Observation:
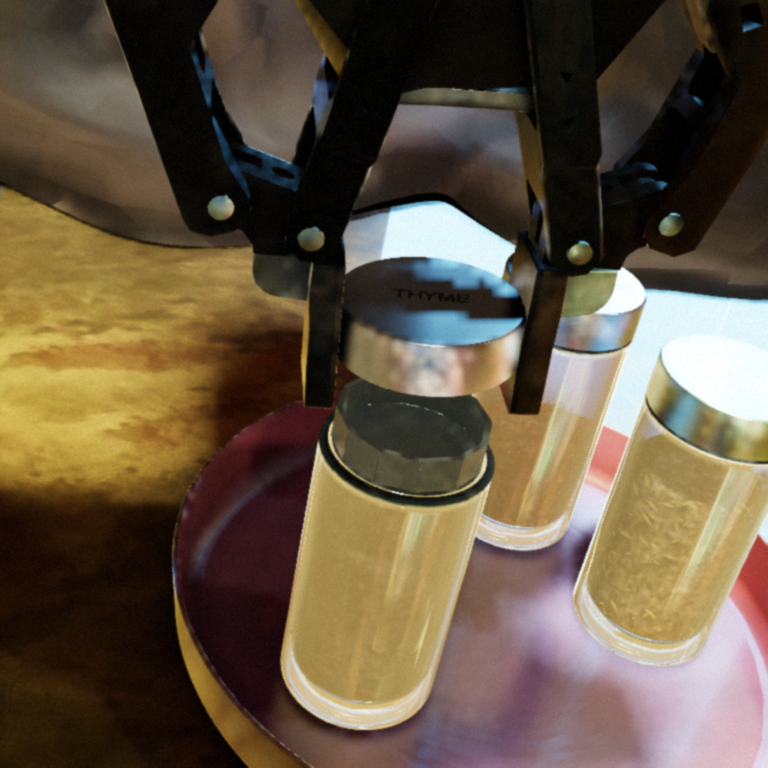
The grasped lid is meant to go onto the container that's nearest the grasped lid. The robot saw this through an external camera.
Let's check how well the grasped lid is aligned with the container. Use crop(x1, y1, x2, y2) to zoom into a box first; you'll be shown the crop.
crop(250, 180, 610, 540)
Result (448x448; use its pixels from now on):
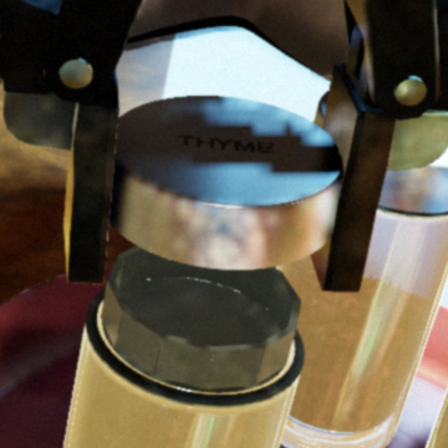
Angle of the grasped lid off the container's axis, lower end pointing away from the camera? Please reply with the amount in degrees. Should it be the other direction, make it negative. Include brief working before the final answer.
If it were straight, the grasped lid would be seen about 60° from end-on
It's seen about 60° from end-on
Its back end leans 60 - 60 = 0°
=> 0
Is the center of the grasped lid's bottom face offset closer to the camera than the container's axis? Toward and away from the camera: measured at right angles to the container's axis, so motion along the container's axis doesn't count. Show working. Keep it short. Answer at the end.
Lower end at (218, 206), container at (205, 290)
Gap along the axis ≈ 17.8 mm
Pushed straight on, it lands at (200, 285)
Its miss has a component of 3.9 px farther from the camera
Scale that way ≈ 2.89 px/mm
Offset = 3.9 / 2.89 = 1.3 mm
=> No
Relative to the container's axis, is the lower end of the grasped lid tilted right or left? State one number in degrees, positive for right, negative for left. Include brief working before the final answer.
Lower end at (218, 206)
10 mm back along its center line: (224, 158)
If it were straight, that would be at (229, 159)
The difference has a component of 5.2 px left
At about 5.55 px/mm, that's 5.2 / 5.55 = 0.9 mm
Its back end leans asin(0.9 / 10) = 5° that way, so its lower end points right
=> 5
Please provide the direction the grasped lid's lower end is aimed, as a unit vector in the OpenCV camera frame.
[-0.08, 0.85, 0.53]
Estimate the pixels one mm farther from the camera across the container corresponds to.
2.9
